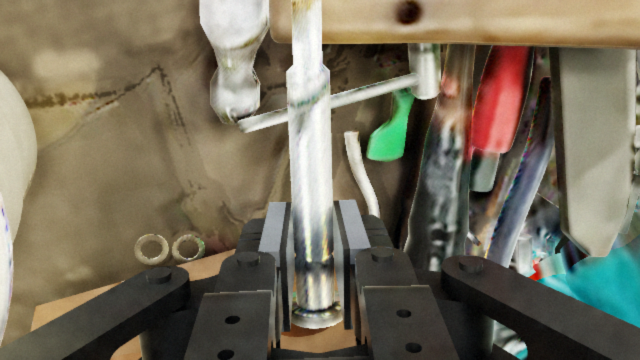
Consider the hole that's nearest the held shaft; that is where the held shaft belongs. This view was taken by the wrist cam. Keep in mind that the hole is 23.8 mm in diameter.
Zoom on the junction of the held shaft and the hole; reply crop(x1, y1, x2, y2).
crop(140, 50, 450, 360)
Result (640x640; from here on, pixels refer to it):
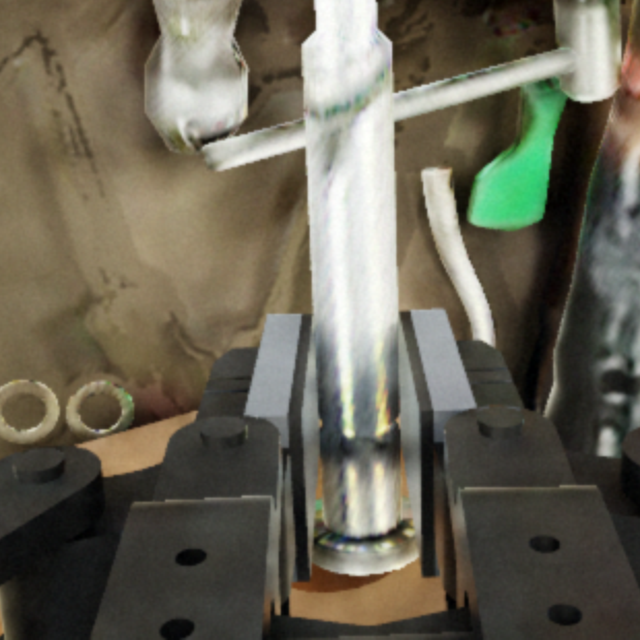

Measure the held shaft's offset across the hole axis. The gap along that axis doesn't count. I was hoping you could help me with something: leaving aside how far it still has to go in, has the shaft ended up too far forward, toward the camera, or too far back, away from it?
forward

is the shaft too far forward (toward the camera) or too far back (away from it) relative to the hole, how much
too far forward, 3.2 mm

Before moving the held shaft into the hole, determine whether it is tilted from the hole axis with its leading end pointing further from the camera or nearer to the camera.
nearer

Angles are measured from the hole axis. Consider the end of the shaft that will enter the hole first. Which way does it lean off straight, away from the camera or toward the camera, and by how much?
Toward the camera, 2°

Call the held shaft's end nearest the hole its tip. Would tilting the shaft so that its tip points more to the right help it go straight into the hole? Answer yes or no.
yes

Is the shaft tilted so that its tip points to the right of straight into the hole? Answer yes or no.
no
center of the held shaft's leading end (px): [363, 544]
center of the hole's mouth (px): [338, 545]
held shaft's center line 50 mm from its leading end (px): [352, 227]
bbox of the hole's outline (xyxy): [264, 504, 413, 592]
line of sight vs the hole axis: 58°
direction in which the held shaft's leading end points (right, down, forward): [0.03, 0.96, 0.28]
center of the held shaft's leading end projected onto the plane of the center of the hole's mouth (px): [364, 553]
